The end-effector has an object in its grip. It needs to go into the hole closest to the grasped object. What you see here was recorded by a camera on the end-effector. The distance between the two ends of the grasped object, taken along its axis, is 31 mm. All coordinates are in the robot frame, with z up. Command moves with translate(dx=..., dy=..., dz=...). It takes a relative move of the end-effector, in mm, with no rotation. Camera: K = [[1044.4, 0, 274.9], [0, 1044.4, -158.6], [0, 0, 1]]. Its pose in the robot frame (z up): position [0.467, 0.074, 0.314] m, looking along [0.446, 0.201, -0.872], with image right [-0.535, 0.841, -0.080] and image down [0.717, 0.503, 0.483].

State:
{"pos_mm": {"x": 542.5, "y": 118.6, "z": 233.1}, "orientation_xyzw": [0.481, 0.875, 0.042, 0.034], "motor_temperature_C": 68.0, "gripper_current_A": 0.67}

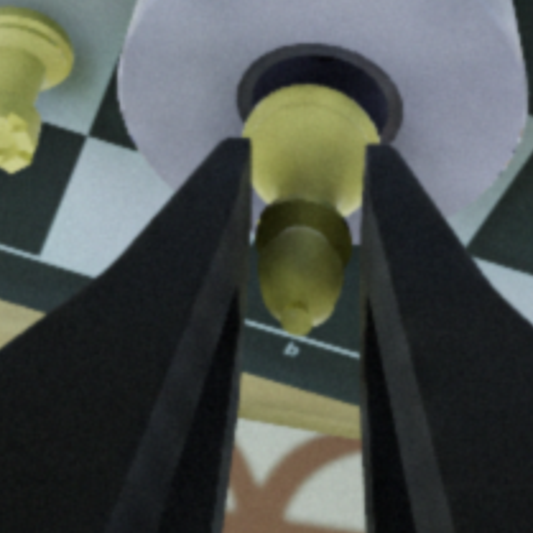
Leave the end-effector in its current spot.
translate(dx=0.0, dy=0.0, dz=0.0)
